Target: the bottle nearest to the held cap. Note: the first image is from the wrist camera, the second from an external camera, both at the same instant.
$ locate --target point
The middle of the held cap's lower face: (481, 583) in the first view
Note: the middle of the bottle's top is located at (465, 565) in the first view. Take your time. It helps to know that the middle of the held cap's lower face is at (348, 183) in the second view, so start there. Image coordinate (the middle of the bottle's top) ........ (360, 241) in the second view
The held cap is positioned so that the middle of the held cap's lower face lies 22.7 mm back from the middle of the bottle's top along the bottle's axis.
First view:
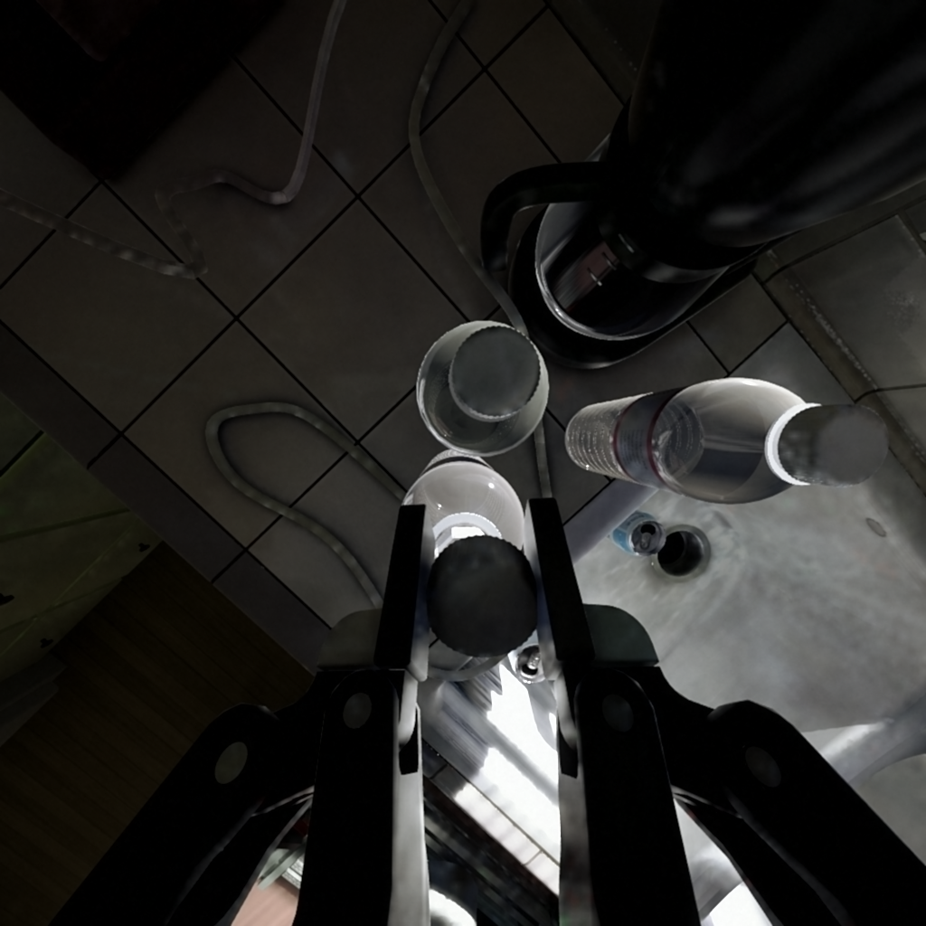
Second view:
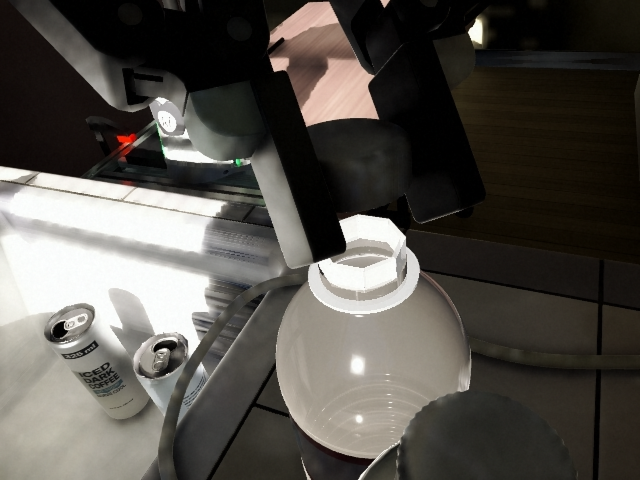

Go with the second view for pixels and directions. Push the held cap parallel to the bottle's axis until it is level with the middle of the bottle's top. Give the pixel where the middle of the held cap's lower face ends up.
(356, 255)
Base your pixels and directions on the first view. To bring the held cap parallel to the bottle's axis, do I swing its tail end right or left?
right
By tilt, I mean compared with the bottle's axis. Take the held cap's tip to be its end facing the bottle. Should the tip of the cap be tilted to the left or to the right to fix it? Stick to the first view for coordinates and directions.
The tip should be tilted to the left.
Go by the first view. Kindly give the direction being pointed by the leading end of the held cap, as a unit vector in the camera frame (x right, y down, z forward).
[0.03, -0.20, 0.98]
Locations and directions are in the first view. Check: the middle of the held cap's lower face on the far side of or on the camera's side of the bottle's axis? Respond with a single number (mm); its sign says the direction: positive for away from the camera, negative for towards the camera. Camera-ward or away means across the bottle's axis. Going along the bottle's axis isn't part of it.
-4
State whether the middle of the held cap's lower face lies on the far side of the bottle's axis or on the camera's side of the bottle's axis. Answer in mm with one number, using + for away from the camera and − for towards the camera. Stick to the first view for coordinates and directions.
-4
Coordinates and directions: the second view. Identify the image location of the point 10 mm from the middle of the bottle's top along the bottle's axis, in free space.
(357, 211)
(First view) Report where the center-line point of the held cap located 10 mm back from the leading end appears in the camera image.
(482, 606)
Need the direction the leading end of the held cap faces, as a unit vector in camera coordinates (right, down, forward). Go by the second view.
[0.10, 0.85, 0.52]
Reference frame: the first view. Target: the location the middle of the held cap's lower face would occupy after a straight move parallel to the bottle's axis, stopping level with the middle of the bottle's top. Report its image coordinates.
(475, 552)
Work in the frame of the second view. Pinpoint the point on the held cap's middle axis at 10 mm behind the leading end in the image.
(345, 143)
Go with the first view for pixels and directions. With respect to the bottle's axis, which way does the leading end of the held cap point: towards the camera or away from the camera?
towards
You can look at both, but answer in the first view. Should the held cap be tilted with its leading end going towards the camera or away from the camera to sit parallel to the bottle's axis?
away
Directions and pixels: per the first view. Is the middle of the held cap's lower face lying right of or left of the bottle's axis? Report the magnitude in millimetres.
4 mm right
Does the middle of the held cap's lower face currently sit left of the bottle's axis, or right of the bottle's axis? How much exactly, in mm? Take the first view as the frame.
4 mm right
